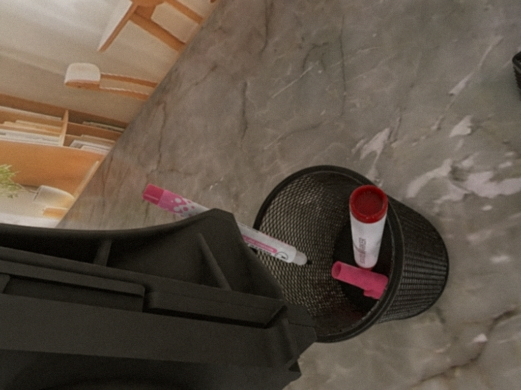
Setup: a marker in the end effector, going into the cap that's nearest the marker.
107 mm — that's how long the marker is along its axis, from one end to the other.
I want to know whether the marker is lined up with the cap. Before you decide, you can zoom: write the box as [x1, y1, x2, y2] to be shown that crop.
[260, 210, 360, 310]
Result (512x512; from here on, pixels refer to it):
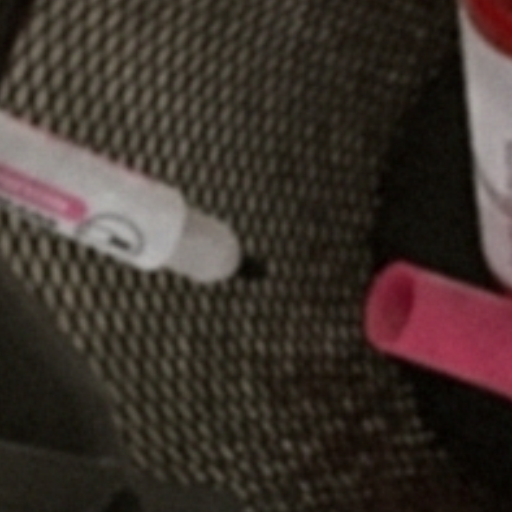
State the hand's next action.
Tilt the marker's tail end 4° toward the bottom of the picture, pivoting on its leading end. Move the marker 1.7 mm toward the top of the picture. Then guide it straight in.
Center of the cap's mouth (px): [390, 305]
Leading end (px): [267, 276]
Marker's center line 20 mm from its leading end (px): [128, 215]
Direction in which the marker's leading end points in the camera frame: [0.86, 0.42, 0.28]
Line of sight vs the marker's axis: 60°
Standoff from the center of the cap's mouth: 17.4 mm
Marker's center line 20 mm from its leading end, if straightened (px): [122, 226]
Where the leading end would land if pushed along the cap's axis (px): [387, 318]
